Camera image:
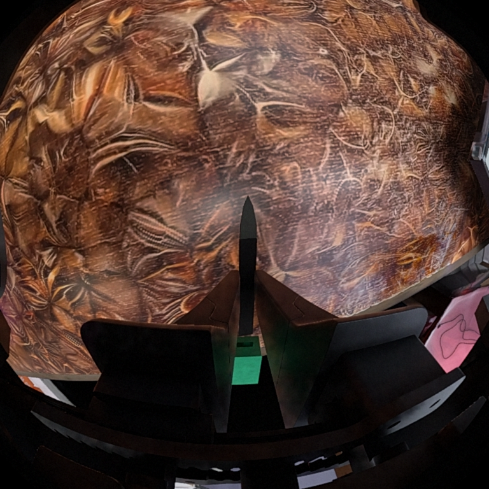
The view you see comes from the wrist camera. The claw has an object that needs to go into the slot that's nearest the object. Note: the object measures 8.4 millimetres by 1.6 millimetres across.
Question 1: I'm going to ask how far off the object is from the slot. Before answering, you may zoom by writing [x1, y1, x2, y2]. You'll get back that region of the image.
[190, 260, 290, 360]
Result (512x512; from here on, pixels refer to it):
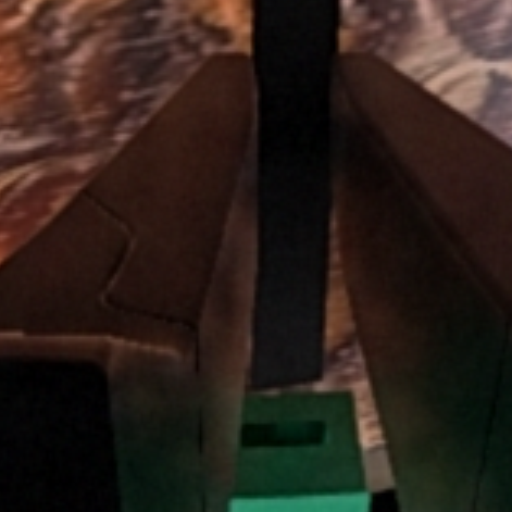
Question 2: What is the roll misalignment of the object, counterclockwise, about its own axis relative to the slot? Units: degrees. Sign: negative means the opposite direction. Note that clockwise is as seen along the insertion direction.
+8.5
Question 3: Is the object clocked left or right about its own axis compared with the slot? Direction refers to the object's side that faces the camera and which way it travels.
Right
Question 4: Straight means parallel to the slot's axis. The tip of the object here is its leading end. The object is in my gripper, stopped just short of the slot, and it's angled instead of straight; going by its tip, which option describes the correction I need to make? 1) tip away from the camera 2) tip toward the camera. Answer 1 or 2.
1
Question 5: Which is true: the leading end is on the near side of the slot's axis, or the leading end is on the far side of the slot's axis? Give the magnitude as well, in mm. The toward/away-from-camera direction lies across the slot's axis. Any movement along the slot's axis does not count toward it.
2.6 mm to the far side
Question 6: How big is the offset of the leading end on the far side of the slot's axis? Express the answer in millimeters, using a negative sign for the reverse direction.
+2.6
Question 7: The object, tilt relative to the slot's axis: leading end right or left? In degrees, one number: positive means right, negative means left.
+0.3
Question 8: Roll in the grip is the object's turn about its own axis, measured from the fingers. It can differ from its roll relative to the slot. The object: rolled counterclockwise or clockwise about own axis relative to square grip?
Counterclockwise
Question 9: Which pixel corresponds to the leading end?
(286, 384)
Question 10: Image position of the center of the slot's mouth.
(283, 434)
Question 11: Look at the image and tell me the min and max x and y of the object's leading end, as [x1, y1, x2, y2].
[250, 375, 322, 392]
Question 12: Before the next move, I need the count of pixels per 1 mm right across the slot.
8.5
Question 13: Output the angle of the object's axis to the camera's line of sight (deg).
45.6
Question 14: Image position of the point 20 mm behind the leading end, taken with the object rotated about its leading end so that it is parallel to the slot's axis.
(291, 268)
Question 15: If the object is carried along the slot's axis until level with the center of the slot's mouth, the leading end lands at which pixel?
(285, 417)
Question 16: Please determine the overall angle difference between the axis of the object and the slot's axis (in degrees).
8.3
